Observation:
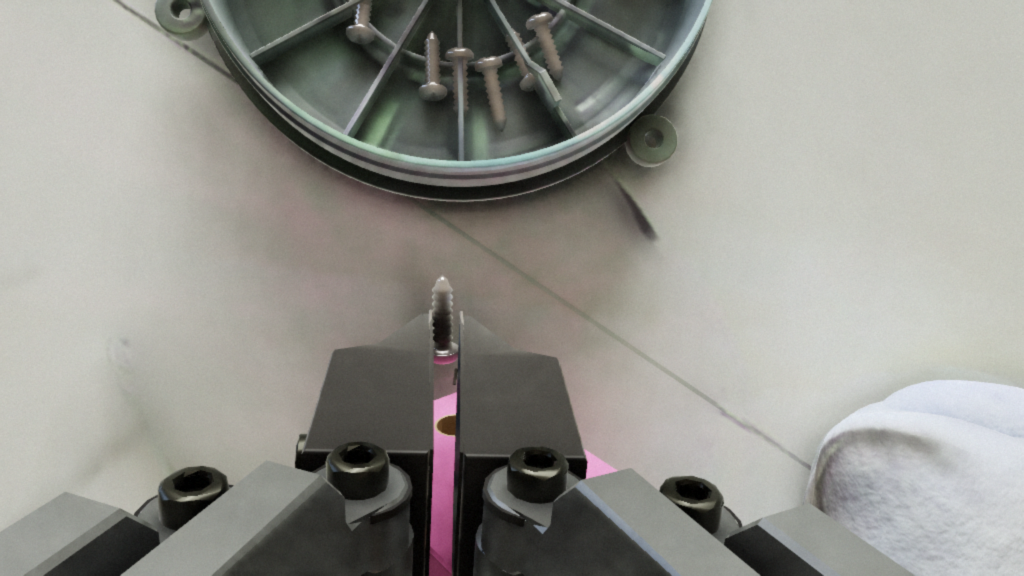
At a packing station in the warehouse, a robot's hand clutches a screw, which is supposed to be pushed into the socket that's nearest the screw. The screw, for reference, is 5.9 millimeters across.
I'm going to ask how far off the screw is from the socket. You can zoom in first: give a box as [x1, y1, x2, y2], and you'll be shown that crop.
[290, 256, 610, 576]
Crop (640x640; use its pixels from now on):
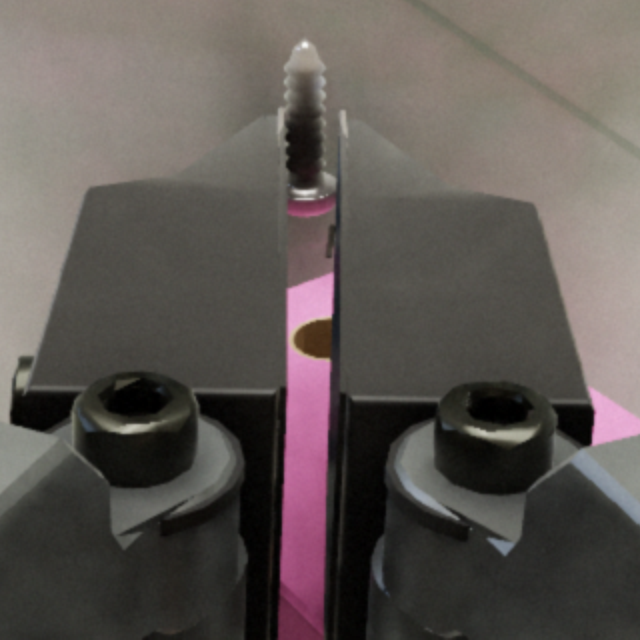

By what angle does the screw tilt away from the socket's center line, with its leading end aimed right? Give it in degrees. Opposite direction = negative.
-1

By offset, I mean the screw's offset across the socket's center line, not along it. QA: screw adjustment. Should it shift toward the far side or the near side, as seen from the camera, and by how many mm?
Far side, 4 mm

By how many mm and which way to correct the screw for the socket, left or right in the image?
2 mm right

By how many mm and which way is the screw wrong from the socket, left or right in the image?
2 mm left

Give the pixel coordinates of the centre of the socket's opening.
[330, 338]

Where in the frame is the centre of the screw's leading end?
[305, 206]

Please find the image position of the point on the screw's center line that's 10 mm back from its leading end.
[304, 99]

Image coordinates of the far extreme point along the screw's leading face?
[305, 191]

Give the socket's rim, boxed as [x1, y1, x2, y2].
[293, 318, 367, 358]

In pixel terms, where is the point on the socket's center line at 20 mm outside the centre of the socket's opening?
[328, 140]

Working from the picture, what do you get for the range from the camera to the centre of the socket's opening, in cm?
15.5 cm

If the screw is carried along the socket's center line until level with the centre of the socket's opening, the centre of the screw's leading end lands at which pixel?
[308, 363]
